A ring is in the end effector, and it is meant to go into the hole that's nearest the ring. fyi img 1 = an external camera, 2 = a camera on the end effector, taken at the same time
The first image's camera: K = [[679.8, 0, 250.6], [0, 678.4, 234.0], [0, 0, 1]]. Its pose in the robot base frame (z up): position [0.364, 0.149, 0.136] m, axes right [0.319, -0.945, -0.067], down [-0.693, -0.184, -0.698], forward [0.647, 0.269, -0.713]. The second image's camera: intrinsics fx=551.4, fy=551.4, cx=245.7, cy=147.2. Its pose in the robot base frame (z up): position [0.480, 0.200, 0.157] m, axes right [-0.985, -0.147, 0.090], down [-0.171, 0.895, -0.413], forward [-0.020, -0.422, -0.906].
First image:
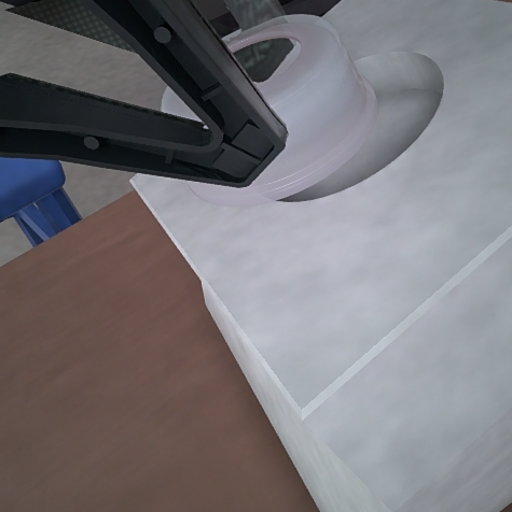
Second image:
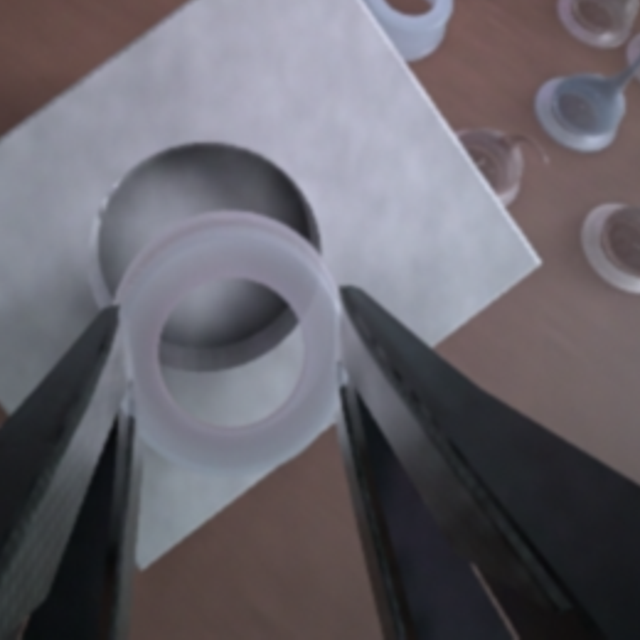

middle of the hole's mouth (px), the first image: [339, 122]
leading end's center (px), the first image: [278, 137]
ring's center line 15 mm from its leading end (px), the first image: [251, 79]
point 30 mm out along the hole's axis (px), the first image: [268, 7]
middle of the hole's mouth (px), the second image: [206, 258]
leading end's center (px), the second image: [228, 325]
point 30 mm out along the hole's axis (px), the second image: [210, 313]
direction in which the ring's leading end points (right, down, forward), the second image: [-0.06, 0.08, 0.99]
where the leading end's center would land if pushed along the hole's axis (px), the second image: [227, 316]
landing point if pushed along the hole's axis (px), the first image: [289, 153]

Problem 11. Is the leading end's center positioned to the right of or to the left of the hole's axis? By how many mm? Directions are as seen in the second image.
right, 2.7 mm

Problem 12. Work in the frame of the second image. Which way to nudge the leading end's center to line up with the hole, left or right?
left

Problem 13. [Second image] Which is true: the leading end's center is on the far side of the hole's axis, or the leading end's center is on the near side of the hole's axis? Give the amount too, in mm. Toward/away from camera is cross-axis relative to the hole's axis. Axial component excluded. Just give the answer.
far side, 12.3 mm

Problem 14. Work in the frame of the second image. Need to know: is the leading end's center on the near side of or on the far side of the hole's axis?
far side

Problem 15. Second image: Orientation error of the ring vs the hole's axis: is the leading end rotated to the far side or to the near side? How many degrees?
far side, 8 deg

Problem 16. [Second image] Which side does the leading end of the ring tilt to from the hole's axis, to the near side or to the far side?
far side
